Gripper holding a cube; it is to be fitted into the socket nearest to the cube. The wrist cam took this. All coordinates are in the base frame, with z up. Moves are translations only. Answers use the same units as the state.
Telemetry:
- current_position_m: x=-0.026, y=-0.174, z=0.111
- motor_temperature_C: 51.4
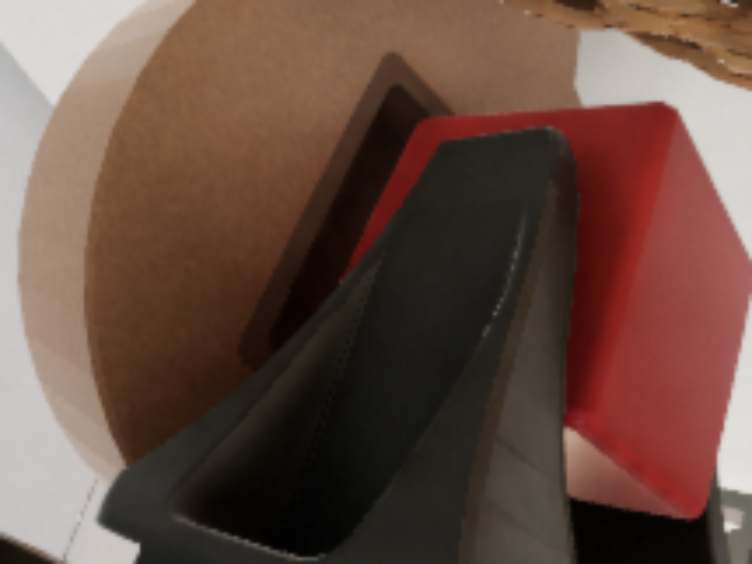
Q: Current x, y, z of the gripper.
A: x=-0.026, y=-0.174, z=0.111

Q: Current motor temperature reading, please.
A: 51.4 C
